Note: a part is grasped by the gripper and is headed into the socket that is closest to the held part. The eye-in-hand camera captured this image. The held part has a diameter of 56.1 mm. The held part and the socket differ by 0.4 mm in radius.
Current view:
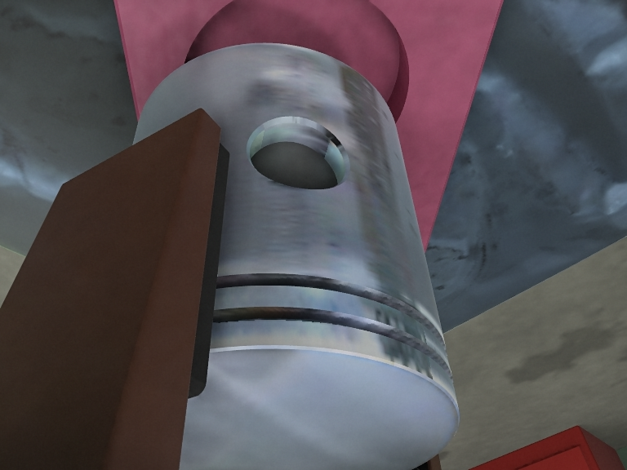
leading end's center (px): (269, 160)
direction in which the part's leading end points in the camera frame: [-0.05, -0.76, 0.65]
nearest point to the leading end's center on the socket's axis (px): (310, 159)
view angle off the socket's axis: 33 degrees
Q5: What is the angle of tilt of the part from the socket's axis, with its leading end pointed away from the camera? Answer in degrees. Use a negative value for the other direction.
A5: -2
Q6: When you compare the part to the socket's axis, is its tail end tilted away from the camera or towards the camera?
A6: away
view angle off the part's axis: 42 degrees
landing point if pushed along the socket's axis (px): (261, 96)
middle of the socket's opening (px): (297, 96)
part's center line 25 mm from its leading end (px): (268, 249)
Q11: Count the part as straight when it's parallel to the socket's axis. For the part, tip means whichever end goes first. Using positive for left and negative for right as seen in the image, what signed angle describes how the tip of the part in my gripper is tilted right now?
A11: -5°
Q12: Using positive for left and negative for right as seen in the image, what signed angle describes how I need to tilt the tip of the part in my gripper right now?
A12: 5°
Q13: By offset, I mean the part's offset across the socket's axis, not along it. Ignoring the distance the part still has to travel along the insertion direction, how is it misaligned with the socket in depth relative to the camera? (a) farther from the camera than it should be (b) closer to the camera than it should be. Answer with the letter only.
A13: b
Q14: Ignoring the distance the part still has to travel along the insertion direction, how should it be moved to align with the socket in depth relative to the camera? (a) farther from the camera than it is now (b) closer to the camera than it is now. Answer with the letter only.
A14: a
